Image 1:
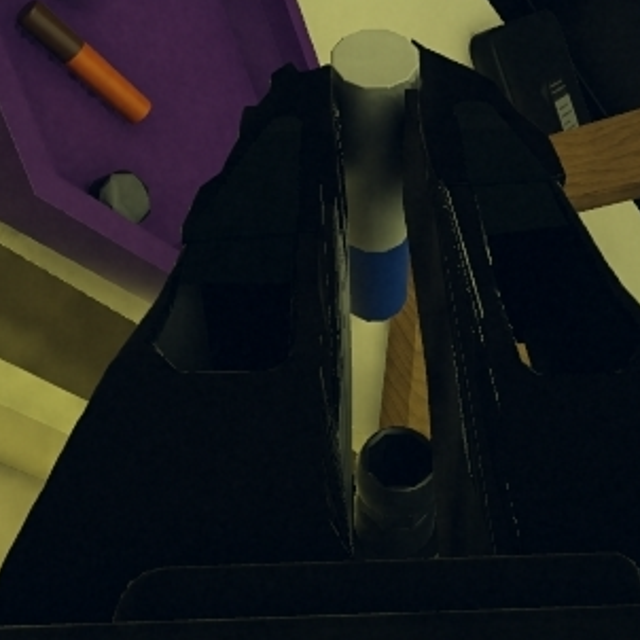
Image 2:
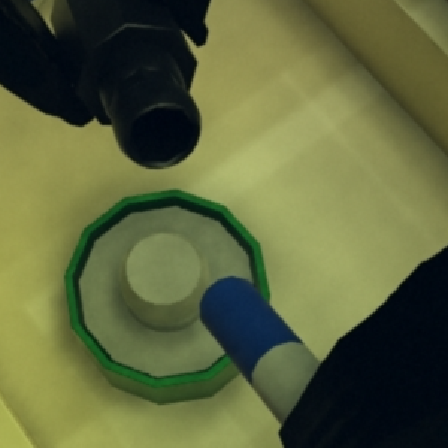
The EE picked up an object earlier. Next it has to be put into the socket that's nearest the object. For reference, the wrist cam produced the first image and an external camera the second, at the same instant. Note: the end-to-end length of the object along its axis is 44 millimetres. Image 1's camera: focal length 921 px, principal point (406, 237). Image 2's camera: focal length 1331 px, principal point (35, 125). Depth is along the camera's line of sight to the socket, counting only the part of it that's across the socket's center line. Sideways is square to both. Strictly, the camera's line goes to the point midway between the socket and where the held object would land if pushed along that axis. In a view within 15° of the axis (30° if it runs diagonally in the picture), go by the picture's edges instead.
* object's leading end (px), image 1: (374, 297)
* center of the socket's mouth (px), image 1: (398, 457)
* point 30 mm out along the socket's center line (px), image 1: (407, 333)
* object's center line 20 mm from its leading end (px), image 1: (374, 207)
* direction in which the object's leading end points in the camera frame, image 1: [-0.03, 0.59, 0.80]
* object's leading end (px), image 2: (224, 300)
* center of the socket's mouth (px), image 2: (162, 137)
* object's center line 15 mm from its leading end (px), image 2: (275, 362)
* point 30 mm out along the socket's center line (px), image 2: (211, 251)
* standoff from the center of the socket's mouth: 34.9 mm
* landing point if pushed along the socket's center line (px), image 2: (165, 162)
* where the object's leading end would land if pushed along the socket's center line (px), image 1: (370, 446)
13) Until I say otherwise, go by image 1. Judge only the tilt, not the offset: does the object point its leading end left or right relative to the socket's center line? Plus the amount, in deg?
1 degree right
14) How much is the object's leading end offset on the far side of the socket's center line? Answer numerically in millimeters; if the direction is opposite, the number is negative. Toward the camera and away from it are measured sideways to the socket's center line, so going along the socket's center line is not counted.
1.8
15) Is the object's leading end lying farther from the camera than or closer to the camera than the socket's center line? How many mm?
1.8 mm farther
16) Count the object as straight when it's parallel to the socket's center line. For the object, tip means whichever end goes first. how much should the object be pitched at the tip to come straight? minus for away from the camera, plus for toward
+11°
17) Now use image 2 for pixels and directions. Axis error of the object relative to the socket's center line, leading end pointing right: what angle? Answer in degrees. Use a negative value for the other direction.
-11
